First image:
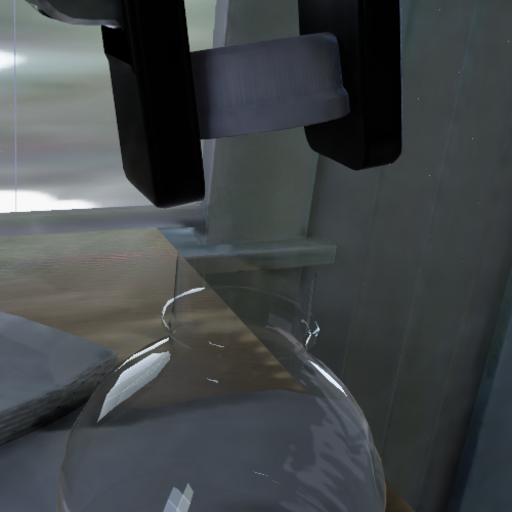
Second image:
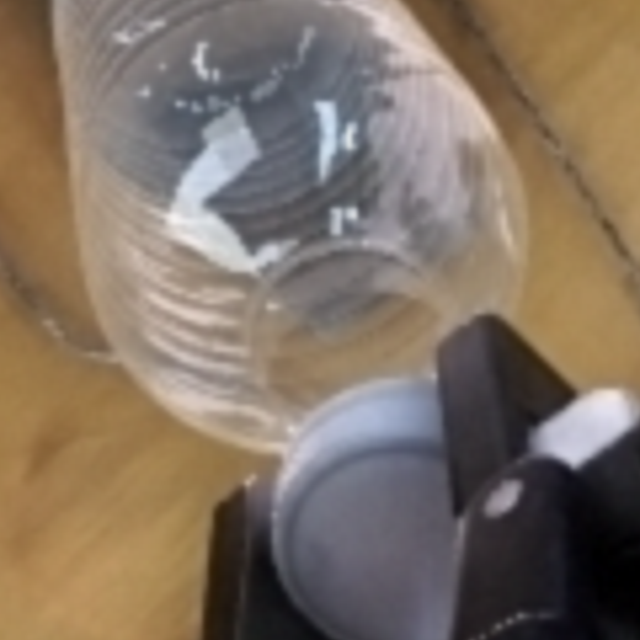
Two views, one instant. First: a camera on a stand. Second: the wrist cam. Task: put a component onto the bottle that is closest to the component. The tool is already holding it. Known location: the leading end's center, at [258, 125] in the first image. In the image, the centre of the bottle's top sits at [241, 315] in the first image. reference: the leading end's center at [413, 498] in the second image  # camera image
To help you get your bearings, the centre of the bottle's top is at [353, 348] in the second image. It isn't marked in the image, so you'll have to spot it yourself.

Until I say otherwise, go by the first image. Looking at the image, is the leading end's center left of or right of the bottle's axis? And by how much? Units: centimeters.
Left, 0.08 cm
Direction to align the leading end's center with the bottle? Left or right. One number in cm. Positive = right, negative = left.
0.08
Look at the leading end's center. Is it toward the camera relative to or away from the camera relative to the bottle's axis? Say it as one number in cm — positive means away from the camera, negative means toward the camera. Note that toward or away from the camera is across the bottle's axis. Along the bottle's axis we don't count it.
-0.20
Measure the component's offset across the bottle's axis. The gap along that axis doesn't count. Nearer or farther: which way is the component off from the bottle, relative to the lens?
Nearer
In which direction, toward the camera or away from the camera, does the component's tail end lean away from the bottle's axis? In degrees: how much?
Away, 8°
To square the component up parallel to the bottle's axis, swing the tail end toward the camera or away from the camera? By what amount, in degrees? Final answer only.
Toward, 8°
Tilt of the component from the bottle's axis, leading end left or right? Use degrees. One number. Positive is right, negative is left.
14
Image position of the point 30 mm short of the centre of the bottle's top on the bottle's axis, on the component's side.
[260, 146]
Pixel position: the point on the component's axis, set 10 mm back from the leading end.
[249, 58]
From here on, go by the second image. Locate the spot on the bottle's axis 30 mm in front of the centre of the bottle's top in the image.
[406, 464]
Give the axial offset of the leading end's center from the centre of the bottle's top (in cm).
3.39 cm
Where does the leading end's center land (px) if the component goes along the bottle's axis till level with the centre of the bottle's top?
[352, 364]
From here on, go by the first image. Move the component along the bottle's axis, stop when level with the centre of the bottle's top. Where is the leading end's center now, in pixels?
[236, 319]
